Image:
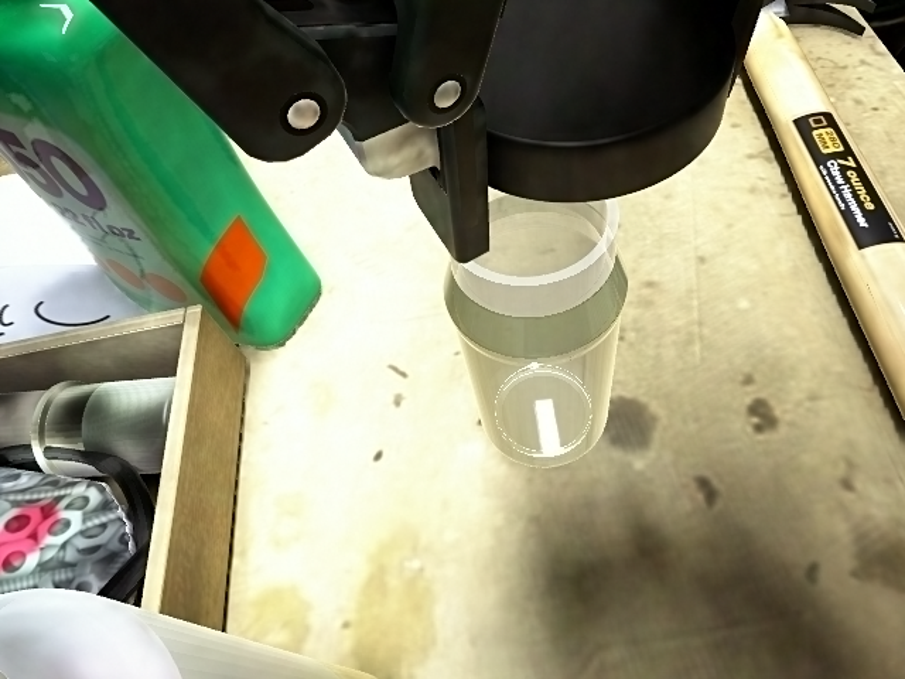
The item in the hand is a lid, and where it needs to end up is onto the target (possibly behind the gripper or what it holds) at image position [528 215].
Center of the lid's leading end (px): (575, 103)
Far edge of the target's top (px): (528, 154)
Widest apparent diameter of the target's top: 179 px
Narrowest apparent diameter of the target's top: 131 px
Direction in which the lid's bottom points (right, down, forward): [0.16, 0.54, 0.83]
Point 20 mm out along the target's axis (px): (523, 147)
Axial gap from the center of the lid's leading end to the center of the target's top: 33.0 mm
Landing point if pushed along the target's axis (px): (573, 227)
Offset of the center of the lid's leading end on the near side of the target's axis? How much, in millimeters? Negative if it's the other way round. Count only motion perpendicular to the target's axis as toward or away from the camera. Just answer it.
4.4
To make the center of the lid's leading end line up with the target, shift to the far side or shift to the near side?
Far side
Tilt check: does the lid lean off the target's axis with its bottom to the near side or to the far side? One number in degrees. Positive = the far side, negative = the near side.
0
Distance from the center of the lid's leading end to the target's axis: 10.9 mm
